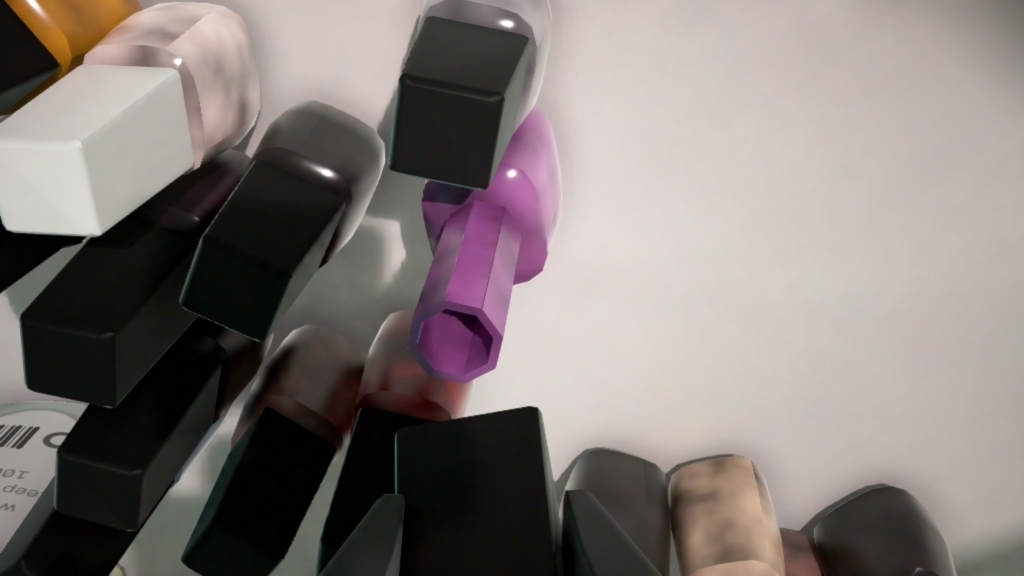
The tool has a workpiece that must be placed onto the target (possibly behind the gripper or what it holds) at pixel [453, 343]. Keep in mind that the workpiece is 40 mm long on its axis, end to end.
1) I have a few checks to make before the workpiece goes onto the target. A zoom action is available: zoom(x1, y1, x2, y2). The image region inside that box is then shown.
zoom(260, 196, 640, 576)
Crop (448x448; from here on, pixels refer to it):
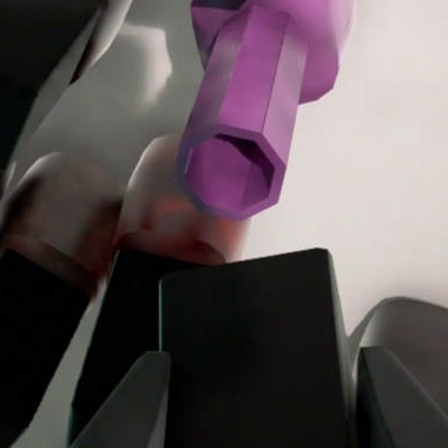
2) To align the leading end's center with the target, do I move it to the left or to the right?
Left
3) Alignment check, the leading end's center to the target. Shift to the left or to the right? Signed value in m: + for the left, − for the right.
+0.0077
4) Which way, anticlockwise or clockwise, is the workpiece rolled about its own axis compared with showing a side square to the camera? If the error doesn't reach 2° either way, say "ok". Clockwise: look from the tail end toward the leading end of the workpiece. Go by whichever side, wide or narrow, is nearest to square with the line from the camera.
Anticlockwise
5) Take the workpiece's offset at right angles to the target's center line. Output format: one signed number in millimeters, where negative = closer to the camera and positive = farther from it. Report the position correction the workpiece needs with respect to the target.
-5.2
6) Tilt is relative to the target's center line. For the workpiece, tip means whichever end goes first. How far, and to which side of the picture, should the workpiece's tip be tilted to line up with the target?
9° to the right
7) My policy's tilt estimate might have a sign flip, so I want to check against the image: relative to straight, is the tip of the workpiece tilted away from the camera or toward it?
The tip is tilted away from the camera.
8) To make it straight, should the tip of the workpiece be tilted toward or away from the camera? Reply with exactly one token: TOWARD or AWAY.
TOWARD
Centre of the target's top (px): (228, 173)
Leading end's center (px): (258, 329)
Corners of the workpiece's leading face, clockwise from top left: (156, 275), (330, 245), (353, 379), (191, 406)
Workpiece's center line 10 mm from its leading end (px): (262, 388)
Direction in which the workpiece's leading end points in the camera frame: [-0.07, -0.46, 0.89]
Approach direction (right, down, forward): [0.09, -0.48, 0.87]
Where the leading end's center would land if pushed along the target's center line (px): (278, 217)
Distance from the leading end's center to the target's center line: 0.0093 m
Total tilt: 9°
